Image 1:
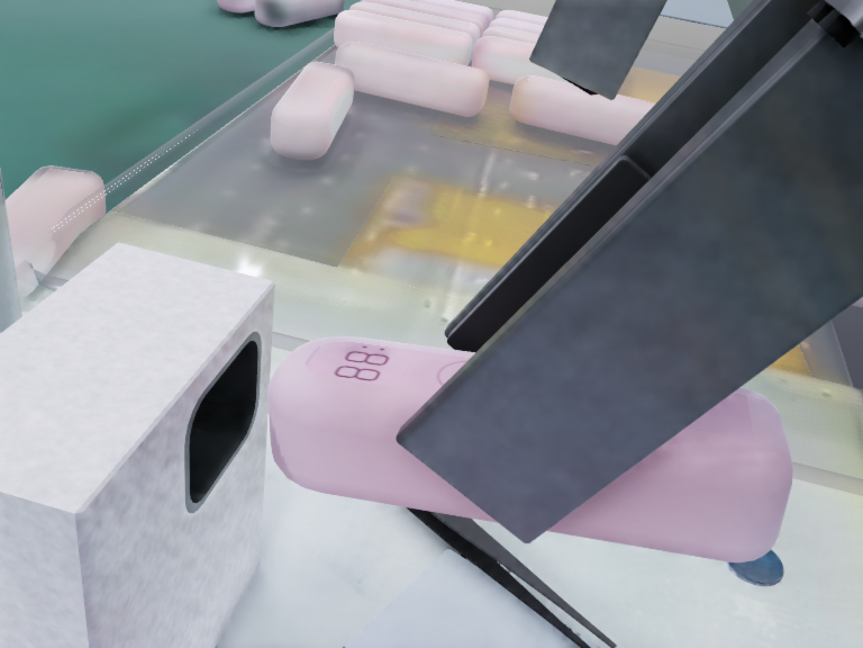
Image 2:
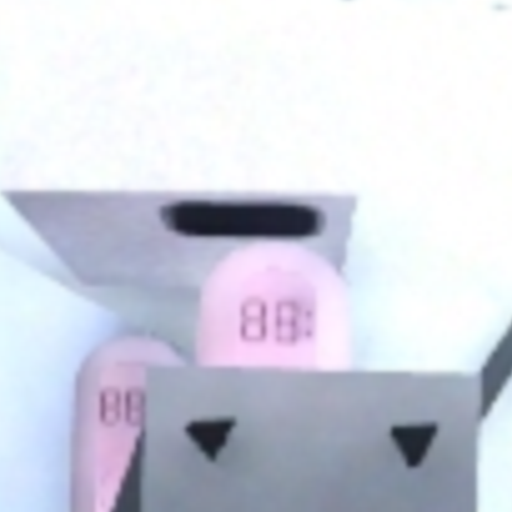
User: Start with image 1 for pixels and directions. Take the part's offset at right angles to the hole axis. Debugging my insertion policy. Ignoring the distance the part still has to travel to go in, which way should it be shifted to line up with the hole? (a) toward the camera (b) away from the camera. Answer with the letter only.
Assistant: a

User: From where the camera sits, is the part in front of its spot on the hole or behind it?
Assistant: behind

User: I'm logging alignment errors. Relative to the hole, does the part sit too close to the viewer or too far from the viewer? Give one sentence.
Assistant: It sits too far from the viewer.

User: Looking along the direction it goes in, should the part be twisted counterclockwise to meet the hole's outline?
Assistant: Yes.

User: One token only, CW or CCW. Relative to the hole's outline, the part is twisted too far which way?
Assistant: CW

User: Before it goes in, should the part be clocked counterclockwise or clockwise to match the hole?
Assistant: counterclockwise

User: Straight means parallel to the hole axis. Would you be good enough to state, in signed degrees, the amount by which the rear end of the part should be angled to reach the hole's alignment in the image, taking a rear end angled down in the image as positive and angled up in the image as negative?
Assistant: +6°

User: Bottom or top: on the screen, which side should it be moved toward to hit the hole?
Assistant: bottom

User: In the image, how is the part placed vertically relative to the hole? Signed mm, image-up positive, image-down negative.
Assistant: +6 mm

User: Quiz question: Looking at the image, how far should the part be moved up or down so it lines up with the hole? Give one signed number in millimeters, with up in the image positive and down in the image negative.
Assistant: -6 mm

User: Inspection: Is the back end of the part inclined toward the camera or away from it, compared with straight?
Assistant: The back end is inclined 5° toward the camera.

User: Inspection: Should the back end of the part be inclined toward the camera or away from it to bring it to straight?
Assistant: The back end should be inclined 5° away from the camera.
